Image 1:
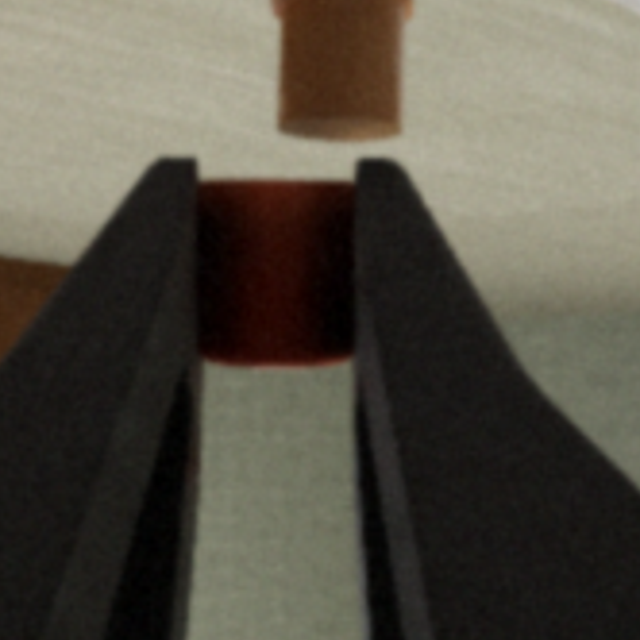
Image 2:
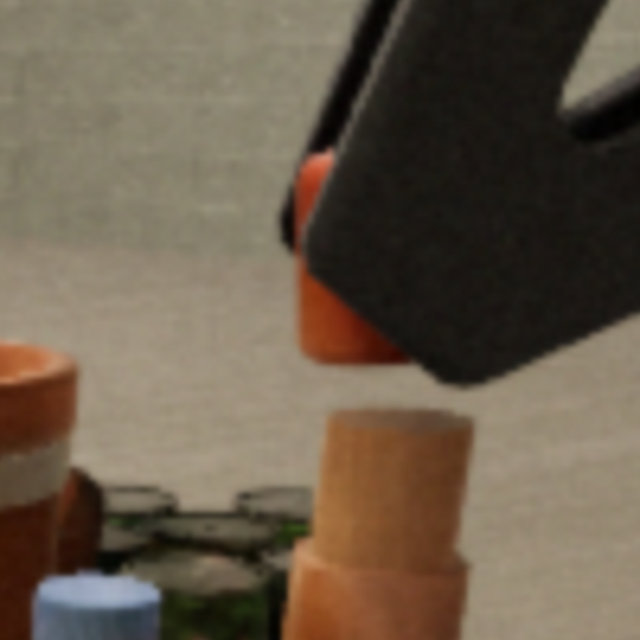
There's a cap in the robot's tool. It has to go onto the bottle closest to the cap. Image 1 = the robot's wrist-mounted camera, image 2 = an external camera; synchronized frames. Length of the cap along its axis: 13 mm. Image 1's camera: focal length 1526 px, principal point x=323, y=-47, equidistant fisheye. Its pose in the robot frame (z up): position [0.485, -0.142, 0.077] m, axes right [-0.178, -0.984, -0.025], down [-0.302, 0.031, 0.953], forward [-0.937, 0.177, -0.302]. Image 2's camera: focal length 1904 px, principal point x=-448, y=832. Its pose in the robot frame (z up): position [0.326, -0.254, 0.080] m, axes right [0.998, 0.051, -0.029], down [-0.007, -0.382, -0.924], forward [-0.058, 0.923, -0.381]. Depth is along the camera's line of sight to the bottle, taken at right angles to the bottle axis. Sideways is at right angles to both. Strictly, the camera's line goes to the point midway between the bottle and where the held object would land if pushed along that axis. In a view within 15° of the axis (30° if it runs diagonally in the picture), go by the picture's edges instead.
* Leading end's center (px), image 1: x=277, y=179
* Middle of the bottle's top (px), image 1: x=340, y=130
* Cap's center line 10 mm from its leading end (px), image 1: x=276, y=315
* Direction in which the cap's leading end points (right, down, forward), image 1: [0.00, -0.99, 0.16]
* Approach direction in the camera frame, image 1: [0.02, -0.95, 0.30]
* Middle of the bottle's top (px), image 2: x=400, y=419
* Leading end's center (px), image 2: x=396, y=350
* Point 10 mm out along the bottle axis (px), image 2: x=422, y=264
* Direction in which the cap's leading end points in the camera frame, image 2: [0.17, 0.91, 0.36]
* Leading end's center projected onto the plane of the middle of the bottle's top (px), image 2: x=389, y=407
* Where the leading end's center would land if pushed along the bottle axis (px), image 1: x=278, y=128
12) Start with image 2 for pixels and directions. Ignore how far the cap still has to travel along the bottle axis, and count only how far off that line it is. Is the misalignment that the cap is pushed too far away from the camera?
Yes
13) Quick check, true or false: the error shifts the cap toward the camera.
False
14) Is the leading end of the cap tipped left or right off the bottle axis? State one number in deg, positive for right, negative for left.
8
